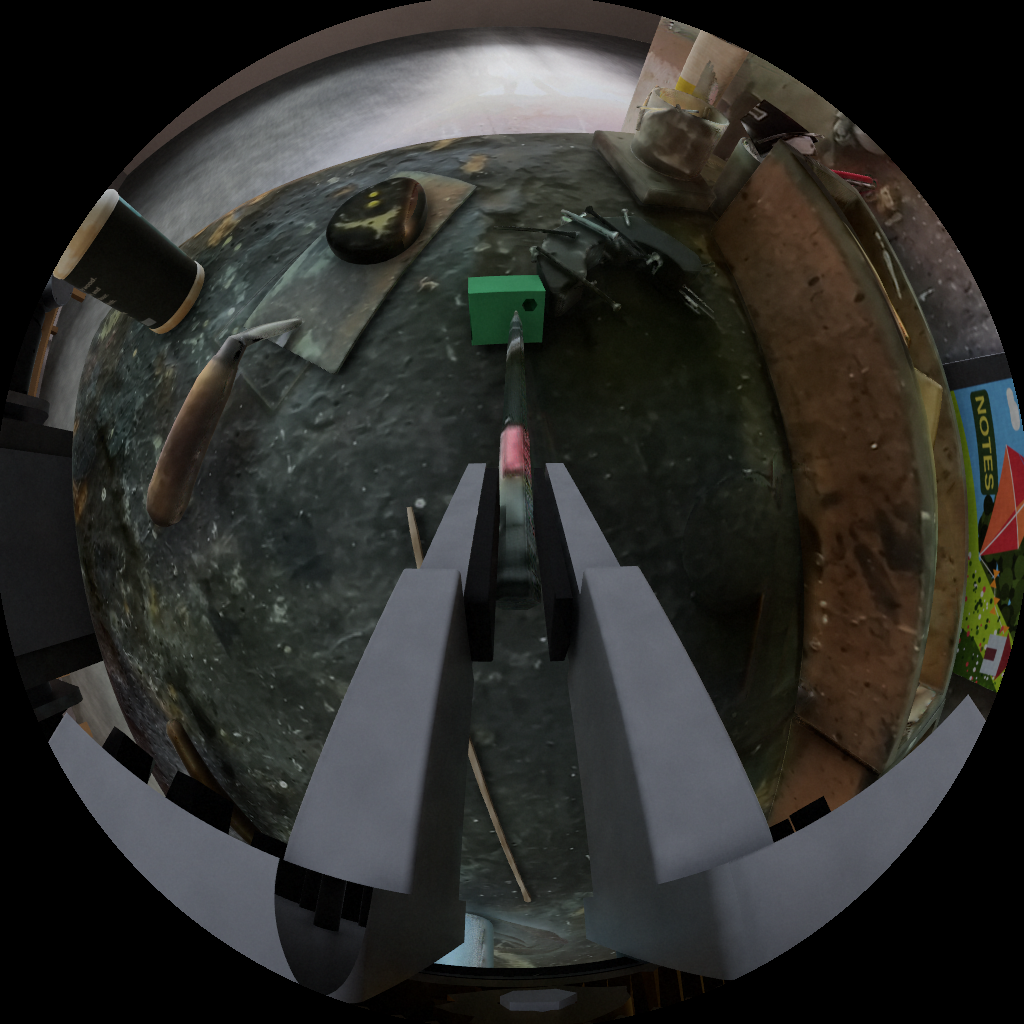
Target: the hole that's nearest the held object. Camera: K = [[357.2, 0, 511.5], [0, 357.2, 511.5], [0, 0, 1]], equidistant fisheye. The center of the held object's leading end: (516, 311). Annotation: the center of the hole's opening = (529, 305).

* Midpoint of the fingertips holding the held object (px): (515, 491)
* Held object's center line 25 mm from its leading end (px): (516, 338)
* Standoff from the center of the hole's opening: 16 mm
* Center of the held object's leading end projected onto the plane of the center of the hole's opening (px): (512, 298)

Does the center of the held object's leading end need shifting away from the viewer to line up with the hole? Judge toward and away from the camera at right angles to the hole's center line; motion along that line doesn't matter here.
Yes

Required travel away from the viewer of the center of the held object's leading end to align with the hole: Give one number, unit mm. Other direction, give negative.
6

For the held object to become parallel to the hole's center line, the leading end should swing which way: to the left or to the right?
Left

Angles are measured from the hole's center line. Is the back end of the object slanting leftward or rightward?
It slants leftward.
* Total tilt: 6 deg
